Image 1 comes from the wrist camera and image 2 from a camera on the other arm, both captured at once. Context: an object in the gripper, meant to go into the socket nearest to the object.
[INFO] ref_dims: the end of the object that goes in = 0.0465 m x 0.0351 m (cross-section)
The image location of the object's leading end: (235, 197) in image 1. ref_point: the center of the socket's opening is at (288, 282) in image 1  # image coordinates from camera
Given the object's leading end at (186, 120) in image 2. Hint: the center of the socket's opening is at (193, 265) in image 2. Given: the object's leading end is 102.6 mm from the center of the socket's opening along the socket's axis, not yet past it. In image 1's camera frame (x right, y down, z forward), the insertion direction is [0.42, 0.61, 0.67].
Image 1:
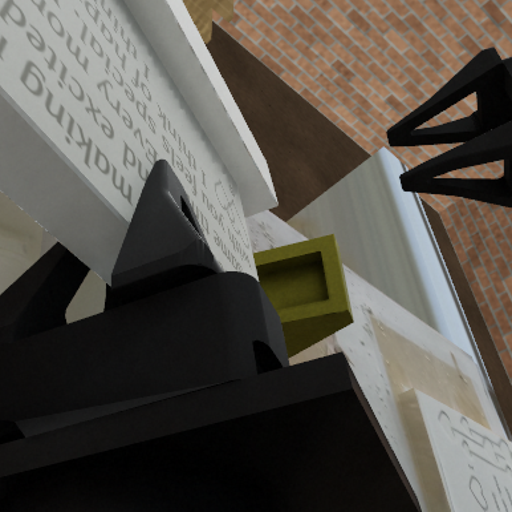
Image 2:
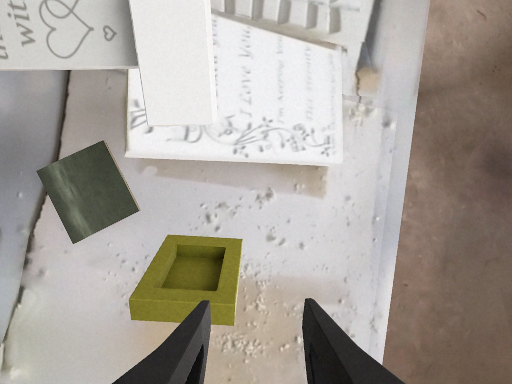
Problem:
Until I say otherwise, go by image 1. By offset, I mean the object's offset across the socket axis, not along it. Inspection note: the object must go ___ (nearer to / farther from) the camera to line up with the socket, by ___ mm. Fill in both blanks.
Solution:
Farther from, 1.7 mm

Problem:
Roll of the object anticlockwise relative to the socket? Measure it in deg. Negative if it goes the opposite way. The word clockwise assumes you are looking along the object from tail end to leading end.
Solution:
+6

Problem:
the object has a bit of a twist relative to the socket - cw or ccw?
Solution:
ccw

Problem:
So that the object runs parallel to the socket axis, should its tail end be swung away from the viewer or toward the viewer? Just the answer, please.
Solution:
Away

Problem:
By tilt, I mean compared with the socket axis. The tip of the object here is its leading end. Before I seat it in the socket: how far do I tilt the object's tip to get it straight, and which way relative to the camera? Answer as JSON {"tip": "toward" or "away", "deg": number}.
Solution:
{"tip": "toward", "deg": 4}
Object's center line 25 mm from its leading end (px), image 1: (219, 172)
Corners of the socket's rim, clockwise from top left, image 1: (252, 266), (320, 250), (329, 299), (255, 314)
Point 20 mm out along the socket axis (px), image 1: (280, 267)
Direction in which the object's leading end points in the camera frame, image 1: [0.43, 0.55, 0.72]
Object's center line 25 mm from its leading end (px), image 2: (182, 75)
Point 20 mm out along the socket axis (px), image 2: (193, 241)
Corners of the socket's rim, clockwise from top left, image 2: (175, 244), (226, 247), (216, 291), (153, 287)
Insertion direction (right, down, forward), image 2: [-0.06, 0.93, 0.36]
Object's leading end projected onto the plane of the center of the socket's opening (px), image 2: (190, 263)
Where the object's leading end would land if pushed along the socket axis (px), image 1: (286, 285)
